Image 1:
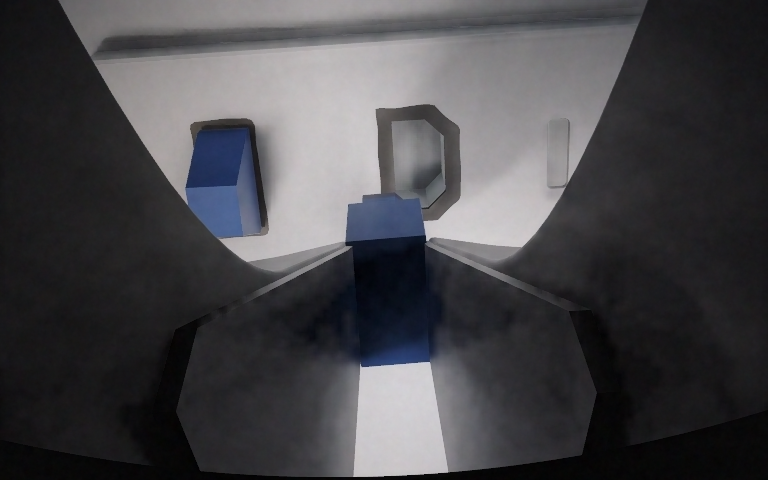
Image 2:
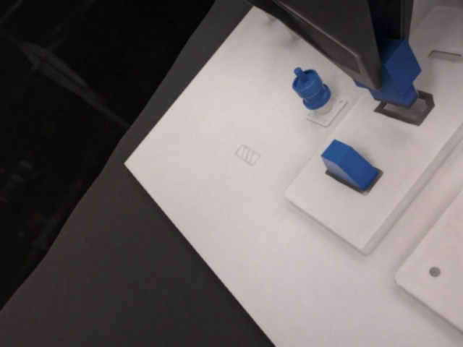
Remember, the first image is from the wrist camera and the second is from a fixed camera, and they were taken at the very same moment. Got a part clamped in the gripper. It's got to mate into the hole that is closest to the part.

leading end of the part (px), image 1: [388, 236]
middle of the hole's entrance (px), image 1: [419, 165]
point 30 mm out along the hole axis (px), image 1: [428, 226]
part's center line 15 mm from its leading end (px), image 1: [390, 271]
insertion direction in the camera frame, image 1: [-0.01, -0.41, 0.91]
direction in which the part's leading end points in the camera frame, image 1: [-0.01, -0.38, 0.93]
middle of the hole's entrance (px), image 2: [405, 104]
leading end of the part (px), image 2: [397, 96]
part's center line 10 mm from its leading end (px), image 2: [387, 79]
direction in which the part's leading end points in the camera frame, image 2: [0.60, 0.52, 0.60]
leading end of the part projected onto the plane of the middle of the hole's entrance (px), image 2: [411, 121]
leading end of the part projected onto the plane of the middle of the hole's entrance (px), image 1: [387, 203]

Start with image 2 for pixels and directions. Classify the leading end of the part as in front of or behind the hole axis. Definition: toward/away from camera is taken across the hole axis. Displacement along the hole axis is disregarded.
in front

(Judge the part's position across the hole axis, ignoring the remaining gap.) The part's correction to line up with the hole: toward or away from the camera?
Away

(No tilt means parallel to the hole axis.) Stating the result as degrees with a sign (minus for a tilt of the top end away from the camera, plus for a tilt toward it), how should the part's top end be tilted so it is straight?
+2°

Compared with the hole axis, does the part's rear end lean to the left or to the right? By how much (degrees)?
1° left

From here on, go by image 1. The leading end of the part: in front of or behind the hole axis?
behind
